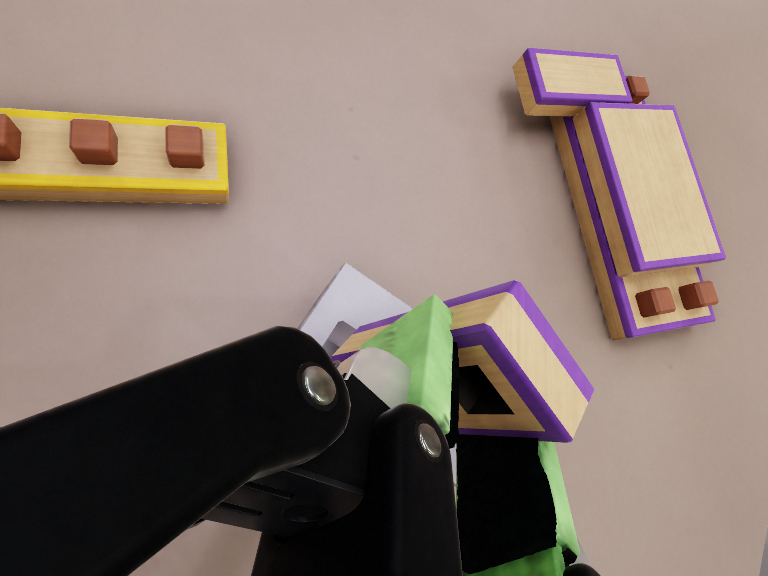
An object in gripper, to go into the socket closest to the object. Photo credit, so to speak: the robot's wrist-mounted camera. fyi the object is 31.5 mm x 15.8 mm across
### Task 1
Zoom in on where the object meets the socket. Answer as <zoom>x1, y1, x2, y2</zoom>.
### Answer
<zoom>150, 176, 550, 576</zoom>
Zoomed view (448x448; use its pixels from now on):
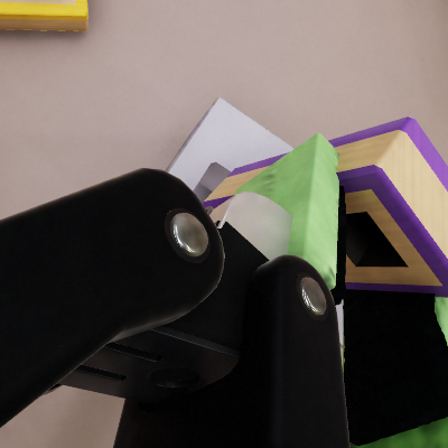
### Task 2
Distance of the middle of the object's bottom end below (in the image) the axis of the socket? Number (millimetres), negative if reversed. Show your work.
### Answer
Leading end at (252, 227), socket at (244, 217)
Gap along the axis ≈ 7.5 mm
Pushed straight in, it lands at (245, 228)
Its miss has a component of 10.7 px toward the bottom of the picture
Scale that way ≈ 3.45 px/mm
Offset = 10.7 / 3.45 = 3.1 mm
Answer: 3.1
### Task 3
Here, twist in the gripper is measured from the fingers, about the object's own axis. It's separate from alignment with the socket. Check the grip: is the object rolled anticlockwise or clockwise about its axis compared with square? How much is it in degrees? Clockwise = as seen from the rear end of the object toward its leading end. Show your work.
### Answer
Across its leading end, its midline runs from (217, 185) to (285, 267)
Square in the fingers, that would run from (212, 190) to (289, 261)
So it's rolled about 8° clockwise
Answer: clockwise, 8°
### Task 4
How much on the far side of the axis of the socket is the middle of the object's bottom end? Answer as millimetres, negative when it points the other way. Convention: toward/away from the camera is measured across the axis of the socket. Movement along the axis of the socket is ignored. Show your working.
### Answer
Leading end at (252, 227), socket at (244, 217)
Gap along the axis ≈ 7.5 mm
Pushed straight in, it lands at (245, 228)
Its miss has a component of 1.5 px nearer to the camera
Scale that way ≈ 3.28 px/mm
Offset = 1.5 / 3.28 = 0.5 mm
Answer: -0.5
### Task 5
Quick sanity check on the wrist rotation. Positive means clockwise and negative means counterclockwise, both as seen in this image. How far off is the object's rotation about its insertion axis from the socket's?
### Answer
13°
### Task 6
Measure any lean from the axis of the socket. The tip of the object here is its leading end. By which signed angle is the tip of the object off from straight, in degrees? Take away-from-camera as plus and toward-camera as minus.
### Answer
-16°
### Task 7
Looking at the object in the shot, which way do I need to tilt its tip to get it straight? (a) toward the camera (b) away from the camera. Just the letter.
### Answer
b
